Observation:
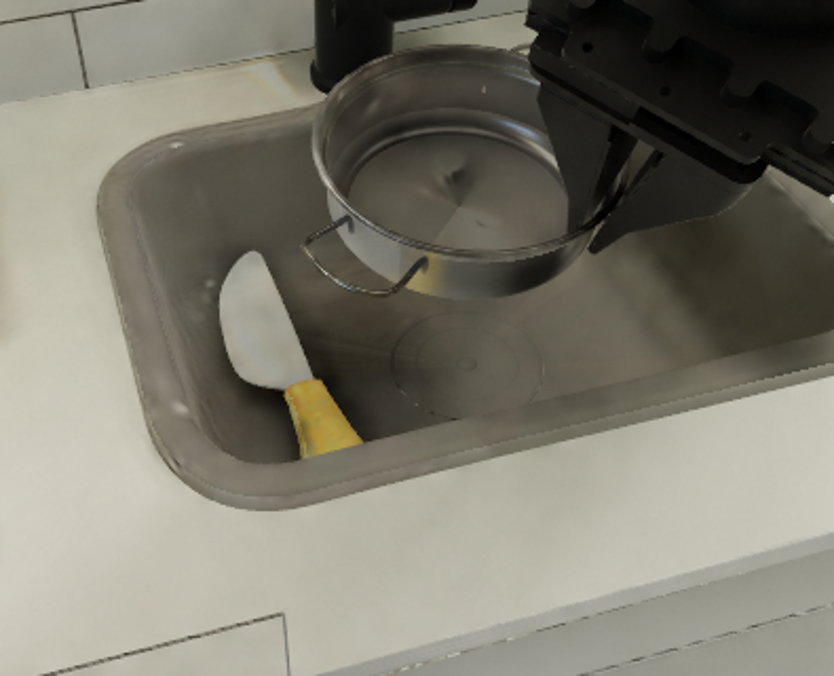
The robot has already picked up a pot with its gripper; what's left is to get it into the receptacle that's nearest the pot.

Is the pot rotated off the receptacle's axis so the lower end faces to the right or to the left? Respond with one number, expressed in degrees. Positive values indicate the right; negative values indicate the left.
-3
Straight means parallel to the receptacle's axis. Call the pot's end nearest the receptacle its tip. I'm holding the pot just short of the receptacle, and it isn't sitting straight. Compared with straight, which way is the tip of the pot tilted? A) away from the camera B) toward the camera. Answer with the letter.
A
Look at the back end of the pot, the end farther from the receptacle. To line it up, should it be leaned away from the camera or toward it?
Away
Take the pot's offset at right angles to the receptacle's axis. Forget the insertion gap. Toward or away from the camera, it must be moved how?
Away from the camera
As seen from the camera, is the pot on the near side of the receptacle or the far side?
near
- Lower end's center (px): (458, 209)
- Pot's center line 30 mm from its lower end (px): (469, 139)
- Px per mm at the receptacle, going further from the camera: 1.9
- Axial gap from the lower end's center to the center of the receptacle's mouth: 9 mm
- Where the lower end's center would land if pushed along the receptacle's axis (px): (456, 230)
